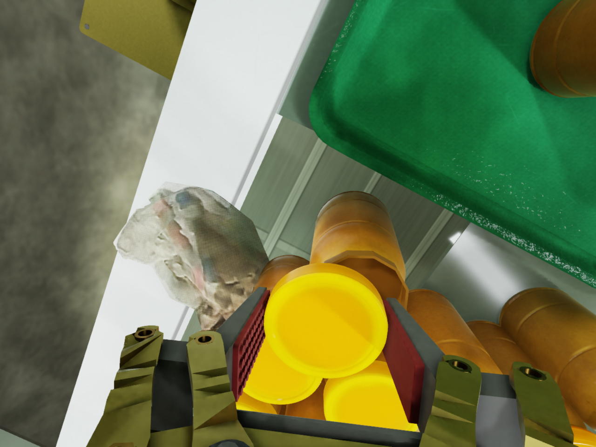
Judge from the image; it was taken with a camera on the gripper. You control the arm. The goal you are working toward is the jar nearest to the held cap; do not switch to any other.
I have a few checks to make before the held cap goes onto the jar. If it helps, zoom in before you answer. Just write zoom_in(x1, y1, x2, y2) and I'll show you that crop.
zoom_in(160, 187, 420, 447)
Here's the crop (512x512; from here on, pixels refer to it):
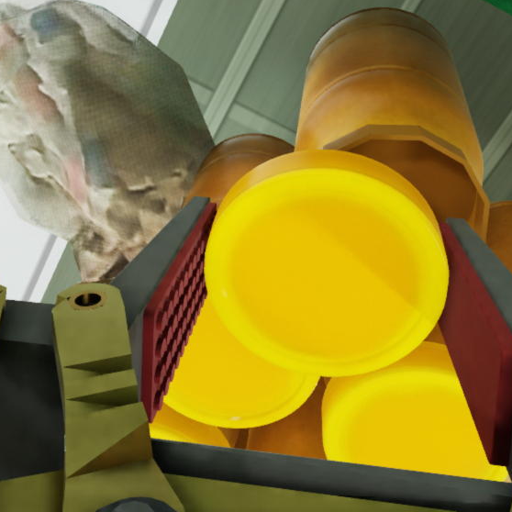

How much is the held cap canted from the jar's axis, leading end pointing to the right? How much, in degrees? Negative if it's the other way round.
1

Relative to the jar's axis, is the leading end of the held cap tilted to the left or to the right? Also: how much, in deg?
right, 1°

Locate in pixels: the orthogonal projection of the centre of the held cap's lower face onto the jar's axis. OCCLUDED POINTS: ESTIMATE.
(396, 248)

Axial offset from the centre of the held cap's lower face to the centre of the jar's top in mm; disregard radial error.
12.6 mm

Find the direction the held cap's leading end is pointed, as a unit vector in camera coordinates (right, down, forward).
[0.11, -0.30, 0.95]

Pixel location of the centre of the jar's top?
(391, 221)

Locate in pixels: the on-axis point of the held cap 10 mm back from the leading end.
(323, 280)

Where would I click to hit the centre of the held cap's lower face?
(324, 254)

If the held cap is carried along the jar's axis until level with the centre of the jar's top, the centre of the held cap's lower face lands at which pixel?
(324, 226)

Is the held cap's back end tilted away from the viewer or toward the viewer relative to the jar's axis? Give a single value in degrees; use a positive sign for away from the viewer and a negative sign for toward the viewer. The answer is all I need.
1
